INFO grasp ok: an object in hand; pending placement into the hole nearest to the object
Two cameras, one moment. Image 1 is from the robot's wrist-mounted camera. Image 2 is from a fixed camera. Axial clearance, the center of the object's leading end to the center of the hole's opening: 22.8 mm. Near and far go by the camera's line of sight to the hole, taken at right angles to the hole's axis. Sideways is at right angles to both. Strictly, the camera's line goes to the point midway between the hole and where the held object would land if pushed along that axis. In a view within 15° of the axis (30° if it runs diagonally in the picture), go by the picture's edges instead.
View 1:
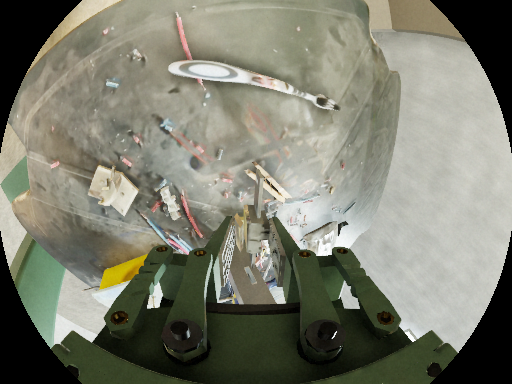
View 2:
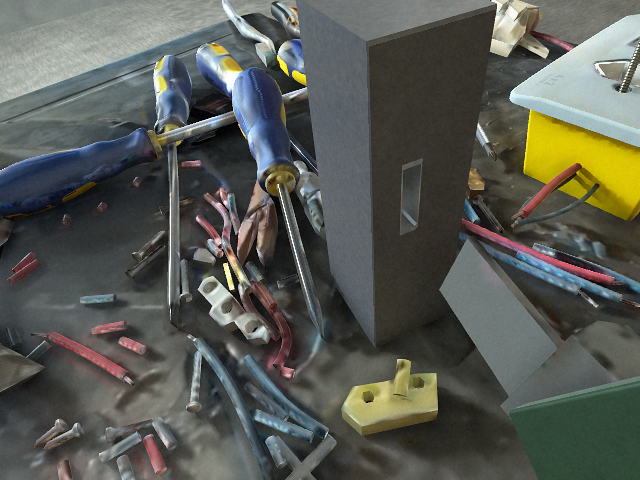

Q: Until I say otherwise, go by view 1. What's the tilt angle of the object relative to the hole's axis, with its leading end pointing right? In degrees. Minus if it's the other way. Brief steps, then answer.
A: Leading end at (251, 261)
50 mm back along its center line: (254, 224)
If it were straight, that would be at (254, 228)
The difference has a component of 0.5 px left
At about 1.15 px/mm, that's 0.5 / 1.15 = 0.4 mm
Its rear end leans asin(0.4 / 50) = 0° that way
Answer: 0
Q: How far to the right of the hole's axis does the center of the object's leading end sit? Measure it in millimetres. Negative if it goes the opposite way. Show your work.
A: Leading end at (251, 261), hole at (250, 275)
Gap along the axis ≈ 22.8 mm
Pushed straight in, it lands at (250, 272)
Its miss has a component of 0.3 px right
Scale that way ≈ 0.88 px/mm
Offset = 0.3 / 0.88 = 0.3 mm
Answer: 0.3
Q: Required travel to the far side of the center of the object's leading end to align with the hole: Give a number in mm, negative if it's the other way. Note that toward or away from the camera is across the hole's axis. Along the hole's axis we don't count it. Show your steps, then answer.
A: View 1: leading end at (251, 261), hole at (250, 275)
View 2: leading end at (454, 262), hole at (410, 199)
Let g be the gap along the axis, d the offset away from view 1's camera, and s the offset to the right in view 1
s ≈ 0.4 mm
In view 1 it looks 14.6 mm out along the axis: 0.51 g + 0.86 d = 14.6
In view 2 it looks 18.6 mm out along the axis: 0.78 g + 0.32 d - 0.55 s = 18.6
Solving: g = 22.7 mm, d = 3.5 mm
Answer: -3.5
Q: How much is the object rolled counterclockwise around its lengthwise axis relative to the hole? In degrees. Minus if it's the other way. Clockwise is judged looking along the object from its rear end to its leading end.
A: -14
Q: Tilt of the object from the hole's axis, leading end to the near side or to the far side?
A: near side
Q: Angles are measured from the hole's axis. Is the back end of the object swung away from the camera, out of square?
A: Yes
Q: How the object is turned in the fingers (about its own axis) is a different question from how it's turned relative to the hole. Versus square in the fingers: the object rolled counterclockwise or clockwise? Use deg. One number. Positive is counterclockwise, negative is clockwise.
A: 9
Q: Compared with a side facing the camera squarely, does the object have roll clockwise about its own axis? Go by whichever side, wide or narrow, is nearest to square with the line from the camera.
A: no
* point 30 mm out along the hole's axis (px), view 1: (251, 260)
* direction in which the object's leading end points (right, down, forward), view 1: [-0.06, 0.89, 0.45]
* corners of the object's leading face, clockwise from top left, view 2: (465, 236), (473, 234), (444, 286), (437, 288)
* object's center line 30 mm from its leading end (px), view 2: (539, 369)
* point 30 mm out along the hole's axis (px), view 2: (482, 271)
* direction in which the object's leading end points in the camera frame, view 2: [-0.39, -0.69, 0.61]
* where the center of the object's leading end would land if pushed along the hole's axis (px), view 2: (404, 209)
